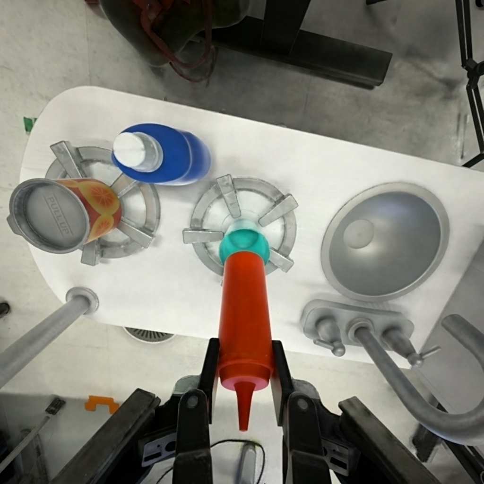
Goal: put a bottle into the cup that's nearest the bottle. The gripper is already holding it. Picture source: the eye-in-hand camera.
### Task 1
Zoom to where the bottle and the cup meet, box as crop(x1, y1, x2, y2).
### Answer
crop(150, 210, 420, 480)
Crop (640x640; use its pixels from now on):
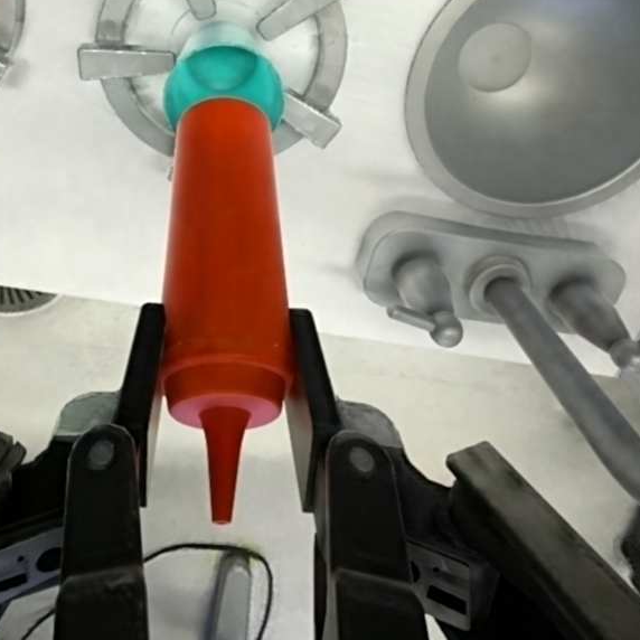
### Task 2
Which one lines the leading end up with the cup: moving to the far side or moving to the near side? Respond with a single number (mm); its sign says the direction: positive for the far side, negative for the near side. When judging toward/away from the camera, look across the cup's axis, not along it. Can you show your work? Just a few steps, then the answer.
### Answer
Leading end at (223, 130), cup at (223, 102)
Gap along the axis ≈ 12.5 mm
Pushed straight in, it lands at (223, 117)
Its miss has a component of 15.8 px to the far side
Scale that way ≈ 2.38 px/mm
Offset = 15.8 / 2.38 = 6.6 mm
Answer: -6.6
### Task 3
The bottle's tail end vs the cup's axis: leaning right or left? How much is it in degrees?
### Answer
2° left
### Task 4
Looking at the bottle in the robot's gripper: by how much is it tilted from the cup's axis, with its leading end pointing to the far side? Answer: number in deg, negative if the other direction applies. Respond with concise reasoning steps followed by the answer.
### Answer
Leading end at (223, 130)
50 mm back along its center line: (224, 253)
If it were straight, that would be at (227, 204)
The difference has a component of 56.1 px to the far side
At about 2.99 px/mm, that's 56.1 / 2.99 = 18.8 mm
Its tail end leans asin(18.8 / 50) = 22° that way, so its leading end points to the near side
Answer: -22
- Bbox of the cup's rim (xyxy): [165, 45, 281, 154]
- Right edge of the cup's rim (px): (282, 99)
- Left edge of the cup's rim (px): (165, 105)
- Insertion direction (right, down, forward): [-0.01, -0.31, 0.95]
